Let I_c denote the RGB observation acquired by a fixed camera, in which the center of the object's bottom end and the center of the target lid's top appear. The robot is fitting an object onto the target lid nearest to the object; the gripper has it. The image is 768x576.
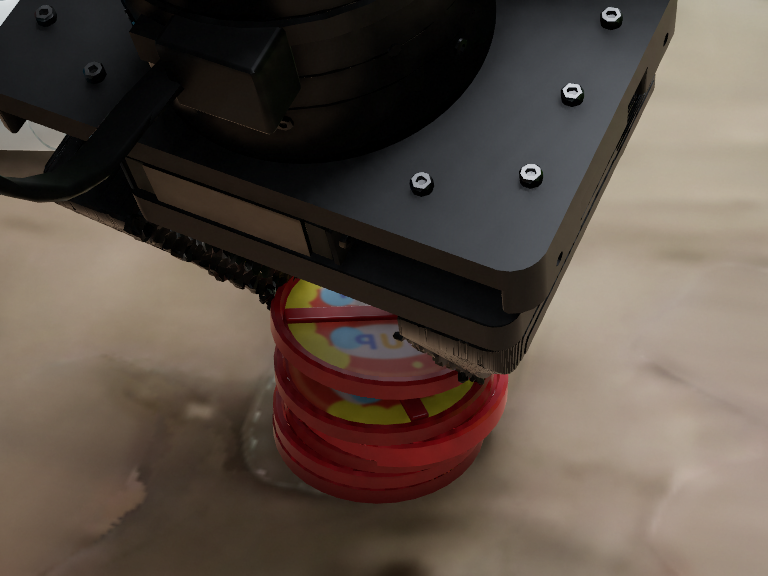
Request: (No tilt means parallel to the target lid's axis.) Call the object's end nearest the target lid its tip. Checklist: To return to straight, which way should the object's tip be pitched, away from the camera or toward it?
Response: The tip should be pitched 3° away from the camera.
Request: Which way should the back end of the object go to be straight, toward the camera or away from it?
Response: Toward the camera, by 3°.
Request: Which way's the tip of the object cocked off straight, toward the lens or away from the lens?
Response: Toward
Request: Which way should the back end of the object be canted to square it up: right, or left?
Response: It should be canted left.
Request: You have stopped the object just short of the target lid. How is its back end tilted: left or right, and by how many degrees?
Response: Right, 6°
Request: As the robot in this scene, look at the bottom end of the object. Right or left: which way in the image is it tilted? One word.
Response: left
